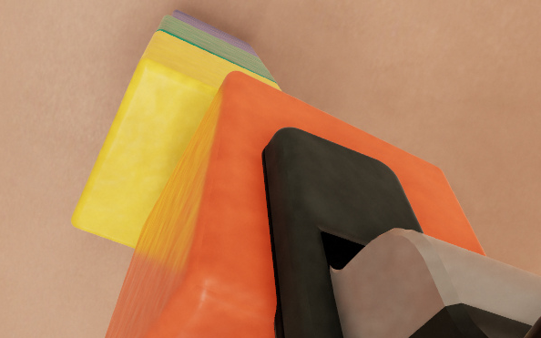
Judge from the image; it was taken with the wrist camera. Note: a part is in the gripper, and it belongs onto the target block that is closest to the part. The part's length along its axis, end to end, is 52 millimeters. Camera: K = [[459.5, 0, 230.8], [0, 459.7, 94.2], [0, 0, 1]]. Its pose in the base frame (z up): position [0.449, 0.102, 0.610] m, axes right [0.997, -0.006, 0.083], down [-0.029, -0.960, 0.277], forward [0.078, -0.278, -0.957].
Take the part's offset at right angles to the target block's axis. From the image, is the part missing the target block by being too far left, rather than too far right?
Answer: No
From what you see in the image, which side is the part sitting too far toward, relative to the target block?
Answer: The right
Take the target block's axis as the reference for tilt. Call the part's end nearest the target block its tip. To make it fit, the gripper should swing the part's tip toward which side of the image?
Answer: Left
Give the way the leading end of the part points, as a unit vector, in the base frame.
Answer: [0.16, 0.22, -0.96]
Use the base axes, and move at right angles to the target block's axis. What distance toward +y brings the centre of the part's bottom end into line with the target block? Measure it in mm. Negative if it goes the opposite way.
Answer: -3.1
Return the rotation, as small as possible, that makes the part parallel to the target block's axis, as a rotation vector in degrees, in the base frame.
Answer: [-13, 9, 0]
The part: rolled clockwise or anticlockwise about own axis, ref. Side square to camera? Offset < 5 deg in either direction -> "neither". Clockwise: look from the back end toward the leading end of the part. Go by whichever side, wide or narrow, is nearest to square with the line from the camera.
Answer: clockwise
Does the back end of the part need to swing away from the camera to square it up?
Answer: No
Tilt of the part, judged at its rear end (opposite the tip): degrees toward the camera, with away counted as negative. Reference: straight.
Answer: -11°
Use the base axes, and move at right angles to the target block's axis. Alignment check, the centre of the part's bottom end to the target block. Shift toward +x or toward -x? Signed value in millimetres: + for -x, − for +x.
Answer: 21.2
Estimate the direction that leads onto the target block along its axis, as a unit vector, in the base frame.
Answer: [0.00, 0.00, -1.00]
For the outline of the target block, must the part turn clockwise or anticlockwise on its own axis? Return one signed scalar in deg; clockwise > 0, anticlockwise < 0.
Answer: -1
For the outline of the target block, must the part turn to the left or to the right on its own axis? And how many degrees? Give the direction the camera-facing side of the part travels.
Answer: left, 1 deg
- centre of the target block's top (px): (190, 181)
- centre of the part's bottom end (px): (282, 197)
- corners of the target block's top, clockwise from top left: (141, 58), (314, 134), (231, 285), (67, 228)
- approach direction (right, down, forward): [-0.08, -0.28, 0.96]
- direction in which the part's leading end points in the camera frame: [0.08, -0.48, 0.87]
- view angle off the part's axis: 41 deg
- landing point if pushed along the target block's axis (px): (270, 167)
